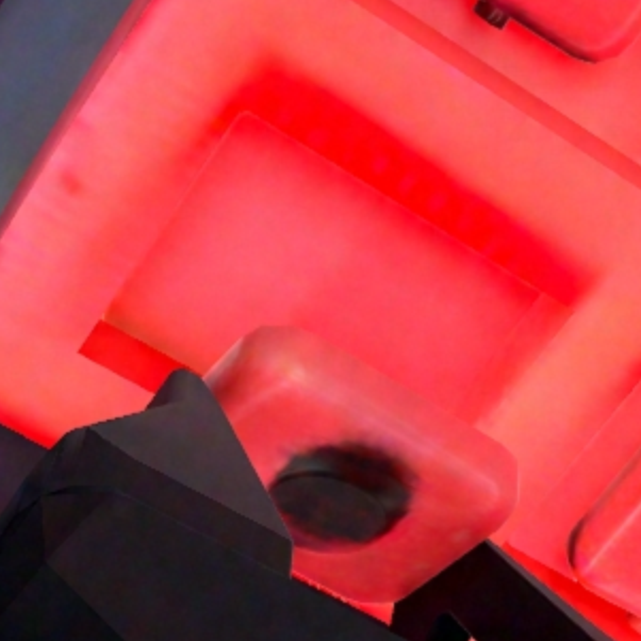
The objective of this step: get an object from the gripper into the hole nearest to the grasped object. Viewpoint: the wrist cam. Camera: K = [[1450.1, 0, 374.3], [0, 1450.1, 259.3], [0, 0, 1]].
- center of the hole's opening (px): (327,331)
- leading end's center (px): (335,450)
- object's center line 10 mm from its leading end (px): (322,510)
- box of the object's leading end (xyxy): [137, 300, 542, 576]
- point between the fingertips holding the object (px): (301,485)
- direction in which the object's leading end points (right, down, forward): [0.14, -0.66, 0.74]
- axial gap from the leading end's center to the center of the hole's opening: 39.3 mm
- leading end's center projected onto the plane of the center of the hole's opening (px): (323,314)
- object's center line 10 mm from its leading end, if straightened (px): (338,493)
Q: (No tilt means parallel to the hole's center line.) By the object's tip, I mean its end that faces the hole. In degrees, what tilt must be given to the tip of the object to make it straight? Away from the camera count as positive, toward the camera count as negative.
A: +17°
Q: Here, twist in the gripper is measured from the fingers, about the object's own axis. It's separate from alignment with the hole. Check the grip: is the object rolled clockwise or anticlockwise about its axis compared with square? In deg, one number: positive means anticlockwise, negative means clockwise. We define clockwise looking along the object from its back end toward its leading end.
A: -1
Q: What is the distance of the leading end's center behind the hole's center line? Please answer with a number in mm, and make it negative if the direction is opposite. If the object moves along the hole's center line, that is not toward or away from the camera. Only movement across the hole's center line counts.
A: -3.1
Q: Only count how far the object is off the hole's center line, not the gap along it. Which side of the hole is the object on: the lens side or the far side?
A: the lens side
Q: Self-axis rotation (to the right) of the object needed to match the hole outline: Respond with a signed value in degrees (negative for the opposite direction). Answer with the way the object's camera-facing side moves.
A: -1
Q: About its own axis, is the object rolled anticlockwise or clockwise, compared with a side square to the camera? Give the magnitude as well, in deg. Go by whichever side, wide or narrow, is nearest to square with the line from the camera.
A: 26° clockwise
